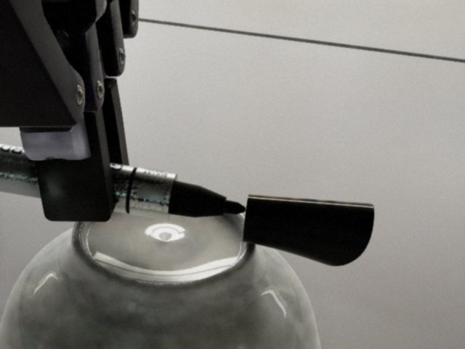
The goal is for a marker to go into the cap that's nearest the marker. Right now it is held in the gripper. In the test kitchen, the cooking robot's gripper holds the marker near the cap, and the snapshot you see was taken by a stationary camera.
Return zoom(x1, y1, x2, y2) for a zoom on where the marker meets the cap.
zoom(170, 160, 270, 260)
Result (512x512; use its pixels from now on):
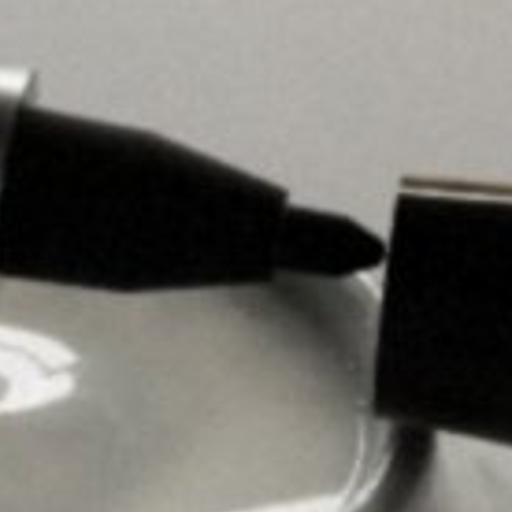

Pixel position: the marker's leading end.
(387, 254)

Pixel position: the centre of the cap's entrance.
(388, 296)

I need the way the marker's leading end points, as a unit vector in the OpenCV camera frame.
[0.99, 0.17, -0.04]

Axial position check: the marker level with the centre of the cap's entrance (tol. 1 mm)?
Yes

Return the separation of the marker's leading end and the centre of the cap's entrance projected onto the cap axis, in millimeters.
0.3 mm

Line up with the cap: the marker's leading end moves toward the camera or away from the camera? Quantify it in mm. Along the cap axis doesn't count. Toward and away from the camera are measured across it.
Unclear from this view: somewhere between 6.0 mm toward and 15.0 mm away. A closer look or another angle would help.

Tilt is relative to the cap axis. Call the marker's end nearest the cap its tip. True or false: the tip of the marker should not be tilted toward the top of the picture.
False

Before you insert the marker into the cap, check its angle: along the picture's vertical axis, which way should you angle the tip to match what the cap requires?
Up
